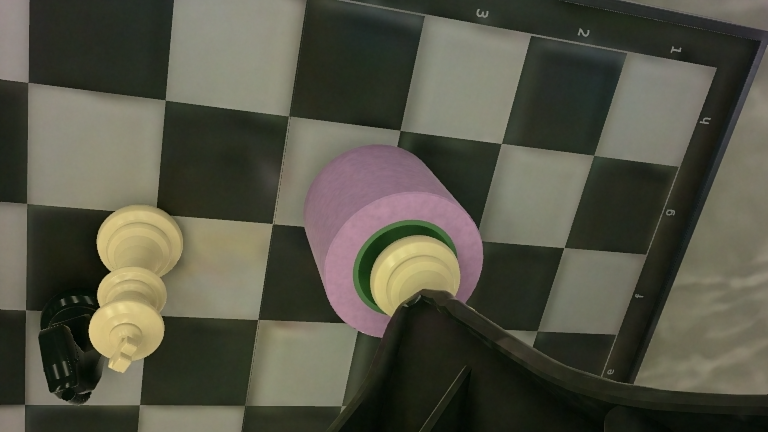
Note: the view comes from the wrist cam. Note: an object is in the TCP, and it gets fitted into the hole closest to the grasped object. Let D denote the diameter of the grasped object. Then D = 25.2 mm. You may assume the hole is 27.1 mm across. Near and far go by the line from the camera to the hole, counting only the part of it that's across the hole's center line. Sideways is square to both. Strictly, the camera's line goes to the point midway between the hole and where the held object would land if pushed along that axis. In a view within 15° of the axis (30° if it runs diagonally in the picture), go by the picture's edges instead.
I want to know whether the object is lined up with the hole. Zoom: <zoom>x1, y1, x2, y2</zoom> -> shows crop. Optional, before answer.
<zoom>330, 180, 520, 370</zoom>
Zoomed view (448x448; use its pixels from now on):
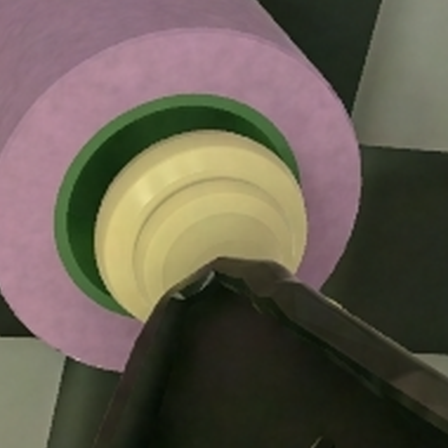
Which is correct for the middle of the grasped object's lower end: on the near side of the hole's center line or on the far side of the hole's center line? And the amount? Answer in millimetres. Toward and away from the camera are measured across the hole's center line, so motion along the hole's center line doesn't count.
Far side, 2 mm
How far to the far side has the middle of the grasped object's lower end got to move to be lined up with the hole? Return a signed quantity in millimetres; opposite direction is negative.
-2
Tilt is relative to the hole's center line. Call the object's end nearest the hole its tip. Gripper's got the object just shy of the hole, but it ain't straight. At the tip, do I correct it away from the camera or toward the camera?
Toward
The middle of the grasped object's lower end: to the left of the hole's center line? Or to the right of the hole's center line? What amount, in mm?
Right, 1 mm
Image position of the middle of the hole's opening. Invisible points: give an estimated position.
(179, 210)
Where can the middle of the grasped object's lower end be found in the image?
(196, 225)
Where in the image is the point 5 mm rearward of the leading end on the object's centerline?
(207, 244)
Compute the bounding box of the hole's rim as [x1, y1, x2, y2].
[66, 105, 288, 309]
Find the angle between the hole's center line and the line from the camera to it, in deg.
33°
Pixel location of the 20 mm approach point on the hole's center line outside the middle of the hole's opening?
(229, 298)
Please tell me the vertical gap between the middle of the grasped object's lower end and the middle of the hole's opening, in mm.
1 mm
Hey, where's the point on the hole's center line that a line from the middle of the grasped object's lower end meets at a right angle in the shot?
(181, 215)
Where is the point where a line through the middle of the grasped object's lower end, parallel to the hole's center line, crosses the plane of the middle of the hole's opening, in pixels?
(193, 220)
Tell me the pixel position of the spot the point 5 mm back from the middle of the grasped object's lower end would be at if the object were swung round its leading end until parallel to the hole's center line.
(208, 246)
